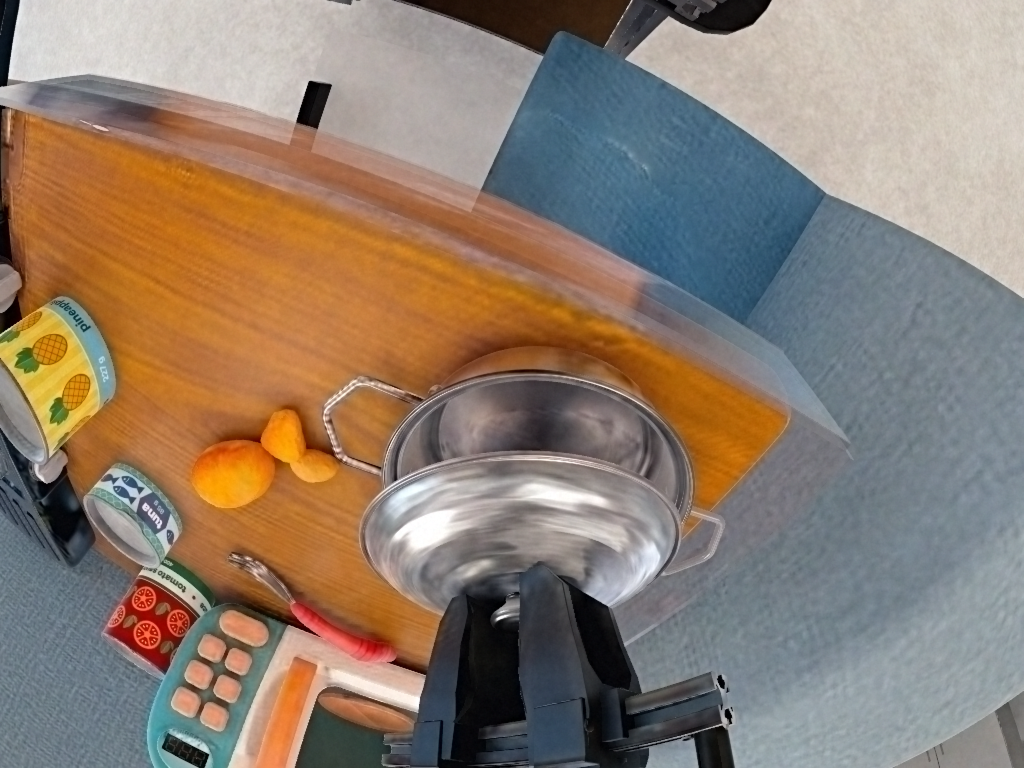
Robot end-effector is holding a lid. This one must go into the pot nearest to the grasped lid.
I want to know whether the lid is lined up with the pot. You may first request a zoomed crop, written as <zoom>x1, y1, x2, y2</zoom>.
<zoom>250, 188, 830, 768</zoom>
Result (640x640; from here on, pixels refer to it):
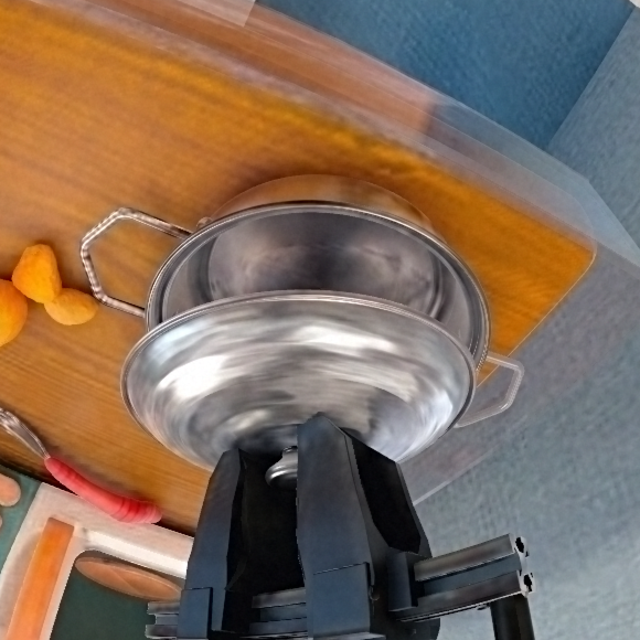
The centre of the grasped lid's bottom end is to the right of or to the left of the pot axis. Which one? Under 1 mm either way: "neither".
left
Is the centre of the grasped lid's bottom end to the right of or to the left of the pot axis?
left
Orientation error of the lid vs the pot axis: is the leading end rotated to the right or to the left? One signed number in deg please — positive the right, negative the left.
-6
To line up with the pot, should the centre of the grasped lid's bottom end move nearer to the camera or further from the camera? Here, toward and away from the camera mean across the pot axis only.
nearer
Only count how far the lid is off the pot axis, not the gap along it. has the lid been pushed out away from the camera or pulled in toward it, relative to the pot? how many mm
pushed out away from the camera, 4.3 mm
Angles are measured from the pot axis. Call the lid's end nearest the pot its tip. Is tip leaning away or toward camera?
toward
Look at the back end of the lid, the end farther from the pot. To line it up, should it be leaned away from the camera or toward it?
Toward it
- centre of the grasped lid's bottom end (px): (300, 403)
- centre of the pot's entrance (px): (315, 354)
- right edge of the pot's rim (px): (479, 364)
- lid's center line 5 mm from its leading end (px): (300, 419)
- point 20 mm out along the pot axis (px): (310, 411)
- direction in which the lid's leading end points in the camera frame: [0.00, -0.62, 0.78]
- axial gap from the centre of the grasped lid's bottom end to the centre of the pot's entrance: 14.6 mm
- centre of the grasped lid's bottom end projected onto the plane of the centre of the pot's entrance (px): (304, 363)
